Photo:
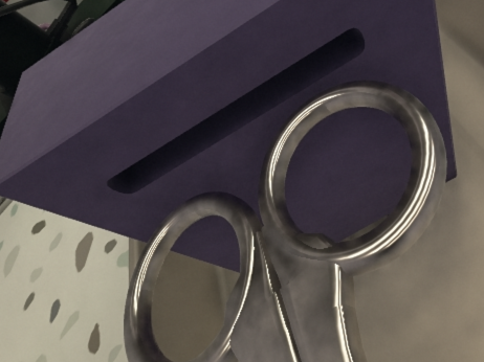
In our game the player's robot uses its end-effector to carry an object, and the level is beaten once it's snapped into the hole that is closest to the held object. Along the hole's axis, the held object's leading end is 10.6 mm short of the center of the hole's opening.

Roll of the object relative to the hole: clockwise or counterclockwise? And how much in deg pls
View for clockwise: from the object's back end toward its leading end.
7° counterclockwise

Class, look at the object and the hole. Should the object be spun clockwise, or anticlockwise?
clockwise

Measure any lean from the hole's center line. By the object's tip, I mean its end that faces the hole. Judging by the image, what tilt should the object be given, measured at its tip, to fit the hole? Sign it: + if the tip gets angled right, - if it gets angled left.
2°

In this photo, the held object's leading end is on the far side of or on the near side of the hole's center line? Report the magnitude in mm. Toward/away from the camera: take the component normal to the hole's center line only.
0.2 mm to the near side

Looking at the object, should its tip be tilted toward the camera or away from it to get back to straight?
toward
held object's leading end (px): (241, 159)
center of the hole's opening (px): (232, 118)
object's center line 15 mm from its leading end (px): (264, 229)
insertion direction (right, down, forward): [-0.33, -0.71, 0.62]
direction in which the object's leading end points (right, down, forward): [-0.35, -0.61, 0.71]
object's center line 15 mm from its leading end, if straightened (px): (264, 237)
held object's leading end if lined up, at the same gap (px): (244, 159)
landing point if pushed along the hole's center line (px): (230, 117)
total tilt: 8°
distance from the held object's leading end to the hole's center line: 0.5 mm
